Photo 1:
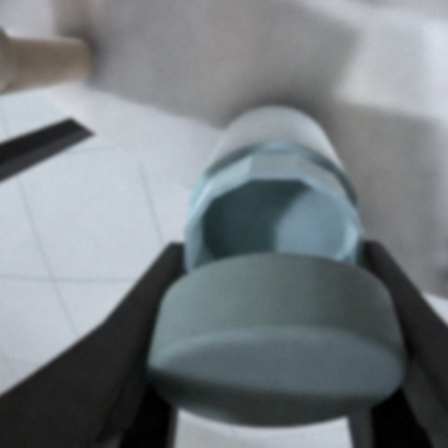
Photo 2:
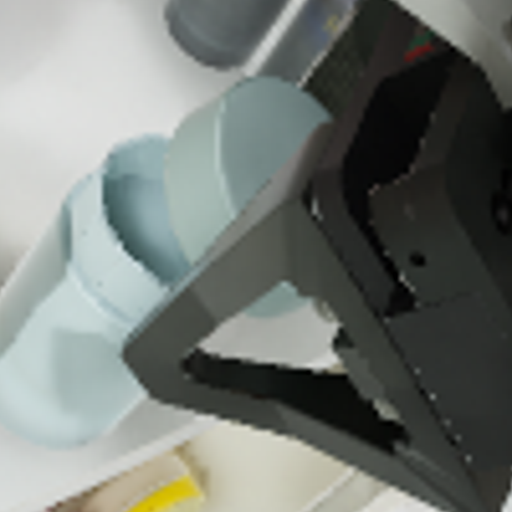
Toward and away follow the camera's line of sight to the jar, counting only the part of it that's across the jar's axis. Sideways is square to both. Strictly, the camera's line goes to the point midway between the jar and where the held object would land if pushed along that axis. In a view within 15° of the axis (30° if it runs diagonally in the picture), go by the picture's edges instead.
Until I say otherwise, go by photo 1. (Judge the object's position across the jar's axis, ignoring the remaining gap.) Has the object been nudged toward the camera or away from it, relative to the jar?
Away from it
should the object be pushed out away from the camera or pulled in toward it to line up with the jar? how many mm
pulled in toward the camera, 9.8 mm
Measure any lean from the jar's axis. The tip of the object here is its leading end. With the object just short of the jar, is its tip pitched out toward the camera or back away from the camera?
Out toward the camera
